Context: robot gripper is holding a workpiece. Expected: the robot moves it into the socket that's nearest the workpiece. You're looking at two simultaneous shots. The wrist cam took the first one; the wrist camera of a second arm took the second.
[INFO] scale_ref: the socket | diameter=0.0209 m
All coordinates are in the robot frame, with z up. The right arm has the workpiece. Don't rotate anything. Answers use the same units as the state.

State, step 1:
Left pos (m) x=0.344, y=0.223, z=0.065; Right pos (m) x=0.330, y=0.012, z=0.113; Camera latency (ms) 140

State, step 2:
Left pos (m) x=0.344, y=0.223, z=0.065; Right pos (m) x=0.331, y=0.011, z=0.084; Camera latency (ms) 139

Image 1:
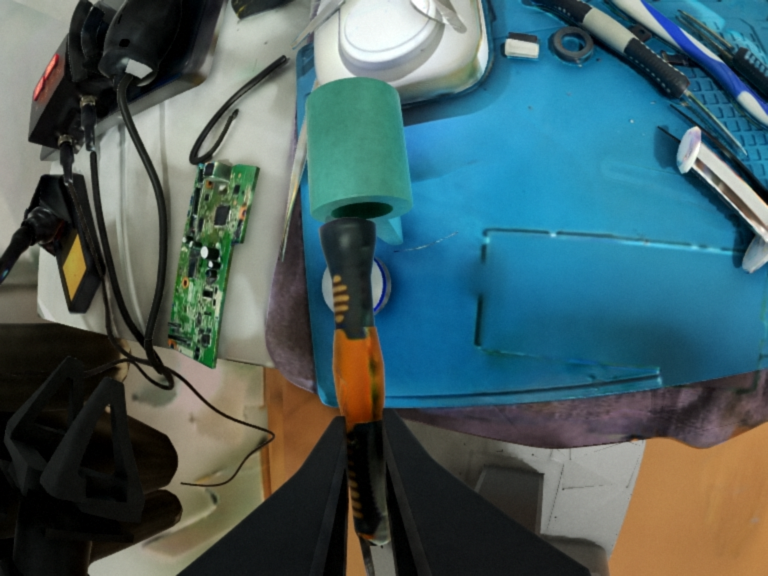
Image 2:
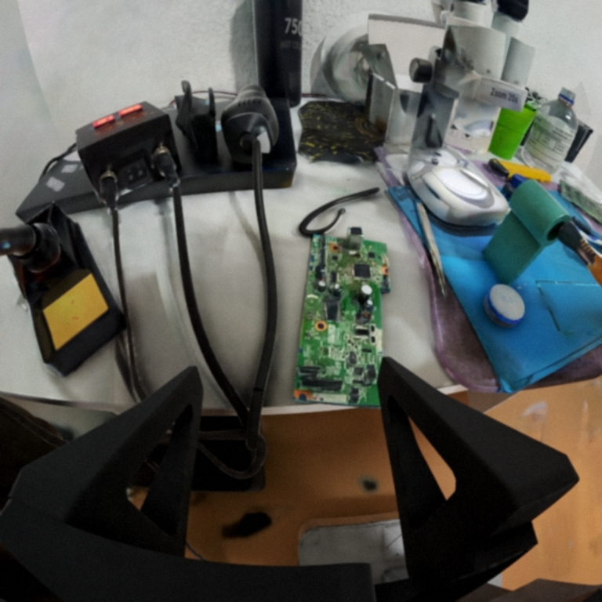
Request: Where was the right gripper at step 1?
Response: x=0.330, y=0.012, z=0.113
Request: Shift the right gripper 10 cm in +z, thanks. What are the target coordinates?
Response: x=0.331, y=0.011, z=0.184
